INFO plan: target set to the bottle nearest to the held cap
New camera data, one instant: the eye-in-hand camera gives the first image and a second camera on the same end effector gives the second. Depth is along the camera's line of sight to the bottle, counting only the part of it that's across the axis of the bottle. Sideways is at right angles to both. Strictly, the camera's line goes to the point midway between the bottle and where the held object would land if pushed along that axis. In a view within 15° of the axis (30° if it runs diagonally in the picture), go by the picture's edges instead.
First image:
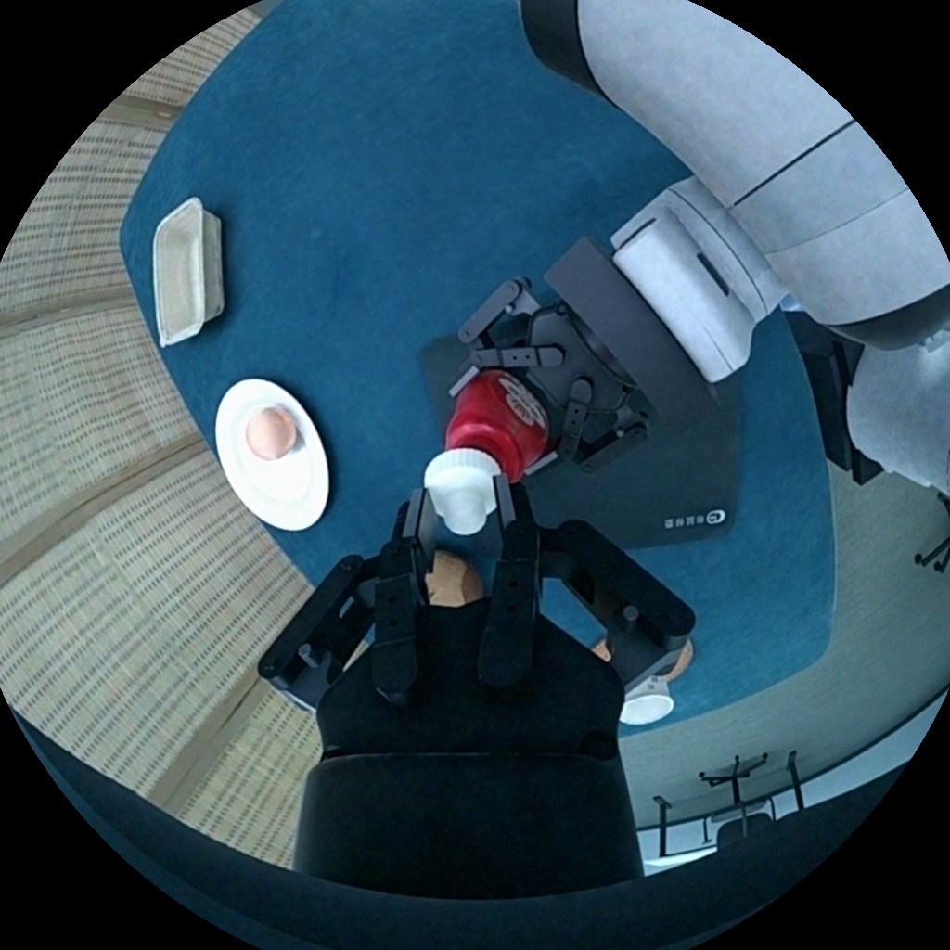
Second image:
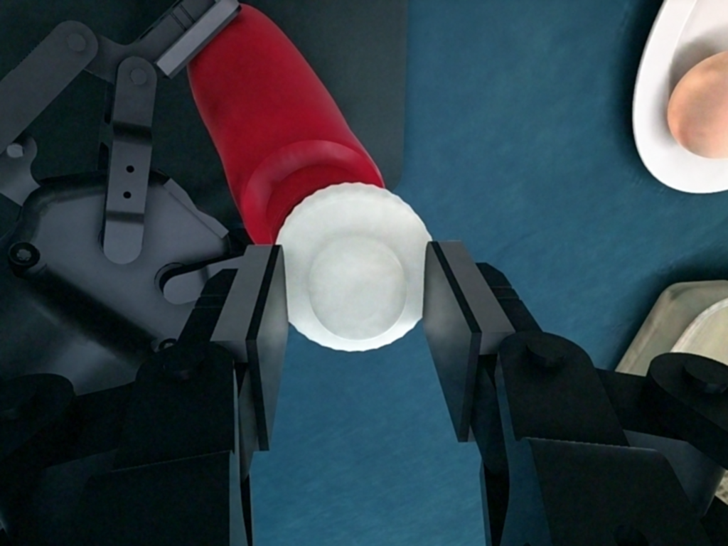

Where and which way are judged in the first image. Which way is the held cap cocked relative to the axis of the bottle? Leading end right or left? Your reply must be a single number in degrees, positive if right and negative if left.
-23
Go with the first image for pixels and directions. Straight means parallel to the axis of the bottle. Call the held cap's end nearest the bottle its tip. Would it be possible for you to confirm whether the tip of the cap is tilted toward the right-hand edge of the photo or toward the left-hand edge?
It is tilted toward the left-hand edge.
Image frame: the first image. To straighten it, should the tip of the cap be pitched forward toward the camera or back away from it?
The tip should be pitched back away from the camera.
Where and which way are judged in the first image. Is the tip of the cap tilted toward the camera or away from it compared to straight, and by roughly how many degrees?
Toward the camera, 9°
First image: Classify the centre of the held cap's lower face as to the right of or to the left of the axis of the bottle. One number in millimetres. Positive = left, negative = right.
+3
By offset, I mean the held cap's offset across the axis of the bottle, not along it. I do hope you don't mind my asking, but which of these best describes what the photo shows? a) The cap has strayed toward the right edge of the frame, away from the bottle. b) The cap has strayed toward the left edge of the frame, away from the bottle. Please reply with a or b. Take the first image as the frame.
b
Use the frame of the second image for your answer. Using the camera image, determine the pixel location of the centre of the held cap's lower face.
[353, 260]
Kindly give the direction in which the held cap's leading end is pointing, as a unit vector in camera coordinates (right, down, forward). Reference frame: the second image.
[-0.06, -0.26, 0.96]
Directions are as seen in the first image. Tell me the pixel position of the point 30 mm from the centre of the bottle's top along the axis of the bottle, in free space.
[460, 492]
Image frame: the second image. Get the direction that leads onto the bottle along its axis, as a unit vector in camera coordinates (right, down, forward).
[-0.28, -0.57, 0.77]
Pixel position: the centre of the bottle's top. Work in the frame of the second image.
[328, 234]
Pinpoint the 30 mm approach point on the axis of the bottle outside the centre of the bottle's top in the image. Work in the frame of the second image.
[358, 304]
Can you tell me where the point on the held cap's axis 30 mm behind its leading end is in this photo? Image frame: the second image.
[359, 298]
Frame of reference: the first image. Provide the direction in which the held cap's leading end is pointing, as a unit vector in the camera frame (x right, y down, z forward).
[-0.06, -0.68, 0.73]
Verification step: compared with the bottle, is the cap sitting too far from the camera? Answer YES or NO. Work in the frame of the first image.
YES
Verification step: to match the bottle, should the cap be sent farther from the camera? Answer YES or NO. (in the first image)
NO
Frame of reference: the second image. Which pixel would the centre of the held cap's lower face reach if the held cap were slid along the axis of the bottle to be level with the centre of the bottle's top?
[340, 234]
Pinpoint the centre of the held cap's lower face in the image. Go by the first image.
[463, 477]
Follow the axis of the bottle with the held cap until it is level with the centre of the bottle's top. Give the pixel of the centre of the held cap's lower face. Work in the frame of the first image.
[469, 468]
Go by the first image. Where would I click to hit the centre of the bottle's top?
[475, 468]
